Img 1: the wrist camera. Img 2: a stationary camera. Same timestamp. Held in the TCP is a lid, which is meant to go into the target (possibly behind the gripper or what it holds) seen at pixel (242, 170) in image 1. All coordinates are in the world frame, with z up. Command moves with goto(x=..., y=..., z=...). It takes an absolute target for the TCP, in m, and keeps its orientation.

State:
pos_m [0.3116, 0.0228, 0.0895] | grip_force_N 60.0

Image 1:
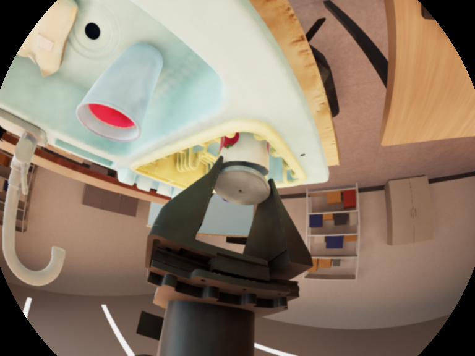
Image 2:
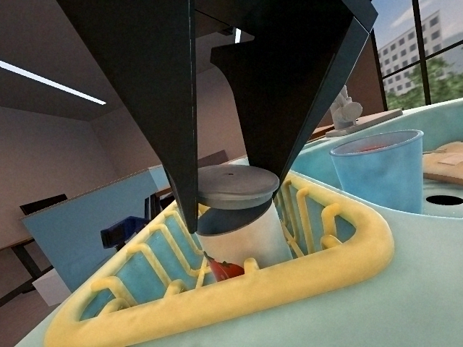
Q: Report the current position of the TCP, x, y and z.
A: [0.3116, 0.0228, 0.0895]
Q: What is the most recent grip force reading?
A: 60.0 N
